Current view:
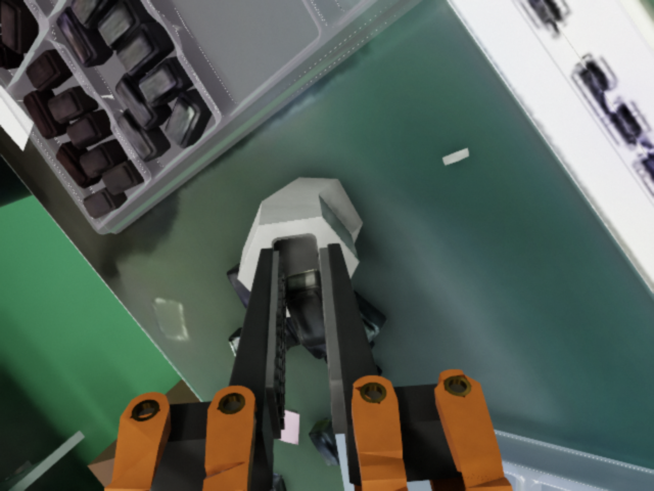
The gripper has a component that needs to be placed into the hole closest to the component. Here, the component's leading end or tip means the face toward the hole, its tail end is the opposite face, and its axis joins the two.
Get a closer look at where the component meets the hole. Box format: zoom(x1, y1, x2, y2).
zoom(230, 200, 370, 340)
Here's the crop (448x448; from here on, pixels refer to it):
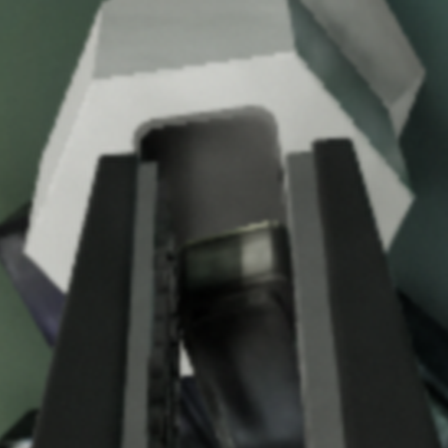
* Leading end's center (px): (257, 318)
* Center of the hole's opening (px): (219, 225)
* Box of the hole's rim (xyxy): [135, 111, 298, 332]
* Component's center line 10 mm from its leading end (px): (260, 372)
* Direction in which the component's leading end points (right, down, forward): [-0.06, -0.52, 0.85]
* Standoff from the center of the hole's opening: 16.8 mm
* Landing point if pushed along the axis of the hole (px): (252, 251)
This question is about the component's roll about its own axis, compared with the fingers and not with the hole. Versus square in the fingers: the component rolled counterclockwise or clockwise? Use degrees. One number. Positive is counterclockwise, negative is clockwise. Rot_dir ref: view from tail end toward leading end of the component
12
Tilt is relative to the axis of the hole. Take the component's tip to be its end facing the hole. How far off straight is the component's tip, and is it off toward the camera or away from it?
7°, toward the camera
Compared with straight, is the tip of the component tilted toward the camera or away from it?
The tip is tilted 7° toward the camera.
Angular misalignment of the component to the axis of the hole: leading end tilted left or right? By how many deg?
Right, 1 deg
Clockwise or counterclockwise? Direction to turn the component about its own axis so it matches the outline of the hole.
Clockwise
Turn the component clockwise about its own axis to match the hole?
Yes
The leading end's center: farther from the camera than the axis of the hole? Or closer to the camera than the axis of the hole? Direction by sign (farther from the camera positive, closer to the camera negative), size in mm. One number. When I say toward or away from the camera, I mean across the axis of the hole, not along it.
4.2
